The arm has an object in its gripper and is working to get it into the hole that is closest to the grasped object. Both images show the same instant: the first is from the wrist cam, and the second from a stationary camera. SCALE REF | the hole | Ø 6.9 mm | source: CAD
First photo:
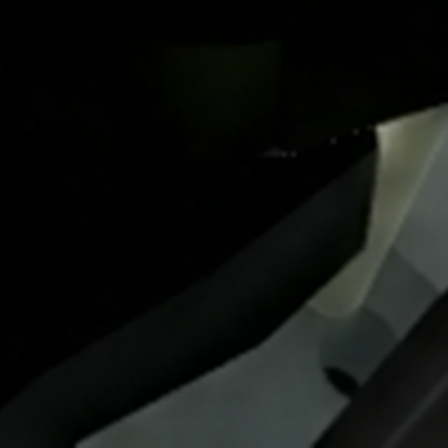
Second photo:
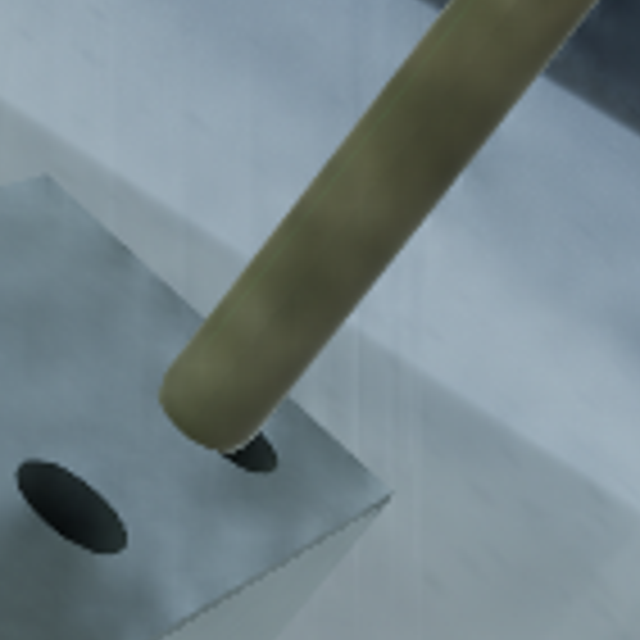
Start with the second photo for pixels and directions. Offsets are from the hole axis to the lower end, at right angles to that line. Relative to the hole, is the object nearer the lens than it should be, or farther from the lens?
Farther
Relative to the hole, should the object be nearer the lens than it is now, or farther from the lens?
Nearer
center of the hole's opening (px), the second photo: (71, 506)
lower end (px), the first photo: (332, 282)
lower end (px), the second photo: (192, 426)
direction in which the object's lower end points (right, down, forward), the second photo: [-0.56, 0.77, 0.31]
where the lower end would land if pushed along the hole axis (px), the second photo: (129, 506)
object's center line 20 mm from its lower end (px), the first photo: (354, 230)
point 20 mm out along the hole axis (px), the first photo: (385, 305)
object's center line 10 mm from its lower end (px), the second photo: (303, 284)
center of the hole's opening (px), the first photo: (359, 353)
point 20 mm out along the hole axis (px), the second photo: (297, 217)
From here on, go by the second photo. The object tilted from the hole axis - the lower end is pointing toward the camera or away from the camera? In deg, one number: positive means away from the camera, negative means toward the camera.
0
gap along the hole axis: 5.9 mm
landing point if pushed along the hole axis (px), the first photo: (325, 296)
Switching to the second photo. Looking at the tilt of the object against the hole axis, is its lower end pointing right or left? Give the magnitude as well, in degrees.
0 degrees
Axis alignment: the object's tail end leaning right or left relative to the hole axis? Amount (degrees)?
0 degrees
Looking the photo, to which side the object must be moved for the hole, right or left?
Left
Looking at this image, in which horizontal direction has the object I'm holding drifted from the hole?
To the right.
